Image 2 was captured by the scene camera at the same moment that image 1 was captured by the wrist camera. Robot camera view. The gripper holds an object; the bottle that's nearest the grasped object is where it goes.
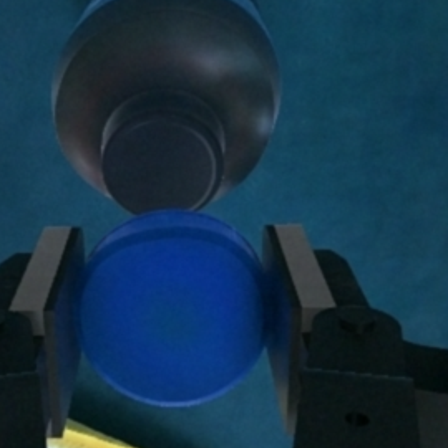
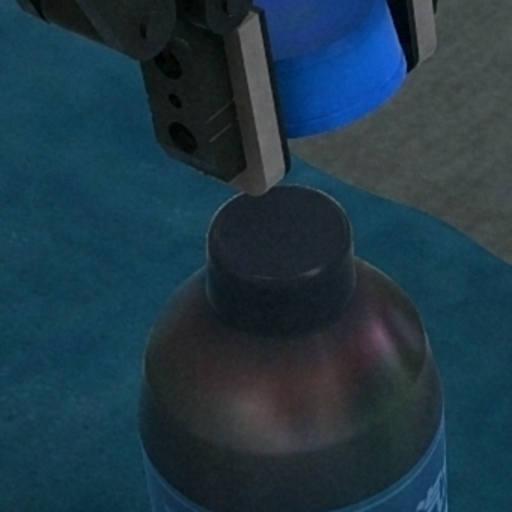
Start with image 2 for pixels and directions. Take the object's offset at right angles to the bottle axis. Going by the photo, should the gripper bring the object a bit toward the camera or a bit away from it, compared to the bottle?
A bit away from the camera, 4 mm.
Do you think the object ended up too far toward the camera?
Yes
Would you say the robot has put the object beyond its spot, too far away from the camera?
No
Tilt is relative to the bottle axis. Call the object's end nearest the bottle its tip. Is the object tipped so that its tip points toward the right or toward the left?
Its tip points toward the right.
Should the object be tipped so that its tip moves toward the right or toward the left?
Its tip should move toward the left.
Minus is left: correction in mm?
-7 mm
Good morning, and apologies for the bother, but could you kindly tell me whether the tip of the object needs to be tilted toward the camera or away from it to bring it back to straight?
Away
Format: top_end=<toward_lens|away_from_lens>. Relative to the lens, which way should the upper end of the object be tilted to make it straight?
top_end=toward_lens
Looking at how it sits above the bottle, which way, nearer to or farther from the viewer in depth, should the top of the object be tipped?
Toward the viewer
